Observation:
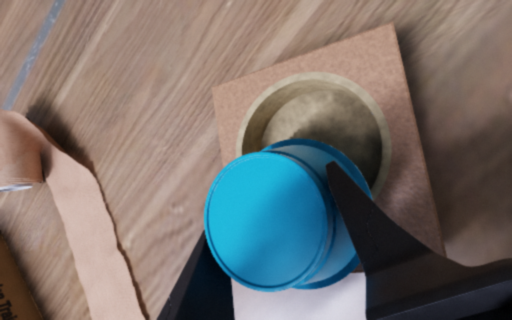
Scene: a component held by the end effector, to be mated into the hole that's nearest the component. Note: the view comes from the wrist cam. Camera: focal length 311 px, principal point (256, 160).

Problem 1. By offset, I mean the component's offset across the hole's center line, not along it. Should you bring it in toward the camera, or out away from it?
In toward the camera
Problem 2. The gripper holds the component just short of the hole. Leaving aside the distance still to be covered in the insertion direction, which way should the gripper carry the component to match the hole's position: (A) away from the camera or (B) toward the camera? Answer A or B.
B
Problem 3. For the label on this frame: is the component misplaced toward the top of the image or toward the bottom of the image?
Bottom
